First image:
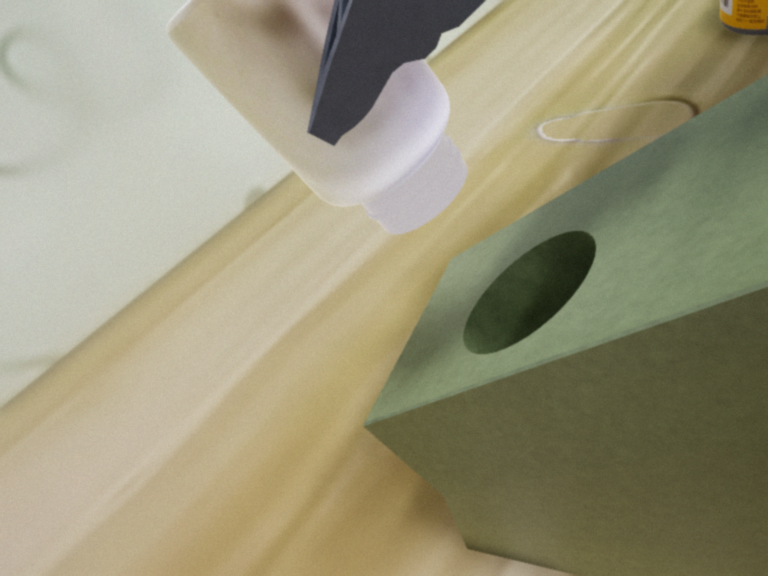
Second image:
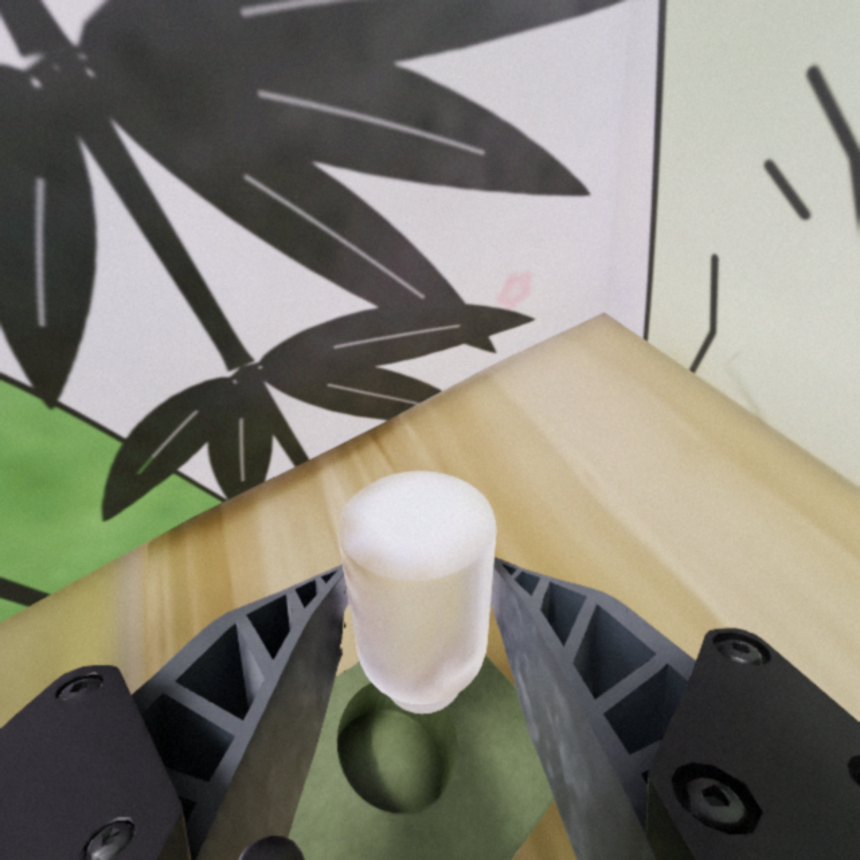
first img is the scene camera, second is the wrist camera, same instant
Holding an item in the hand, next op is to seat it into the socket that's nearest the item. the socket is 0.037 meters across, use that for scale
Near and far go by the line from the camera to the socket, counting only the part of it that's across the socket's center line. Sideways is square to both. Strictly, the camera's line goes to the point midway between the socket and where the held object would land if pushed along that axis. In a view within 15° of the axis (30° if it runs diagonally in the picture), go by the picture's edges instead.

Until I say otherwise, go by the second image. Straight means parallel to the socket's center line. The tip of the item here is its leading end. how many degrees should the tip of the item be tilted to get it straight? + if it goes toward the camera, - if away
+7°
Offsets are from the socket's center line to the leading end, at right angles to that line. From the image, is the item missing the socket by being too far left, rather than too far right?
Yes
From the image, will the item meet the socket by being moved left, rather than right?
No
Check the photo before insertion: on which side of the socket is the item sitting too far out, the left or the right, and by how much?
The left, 0.6 mm
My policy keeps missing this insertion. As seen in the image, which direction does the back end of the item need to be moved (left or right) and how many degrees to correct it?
Right, 13 degrees
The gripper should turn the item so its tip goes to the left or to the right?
So the tip goes to the left.
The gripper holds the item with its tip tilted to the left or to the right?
The tip is tilted to the right.
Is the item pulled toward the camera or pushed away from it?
pushed
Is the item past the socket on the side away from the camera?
Yes
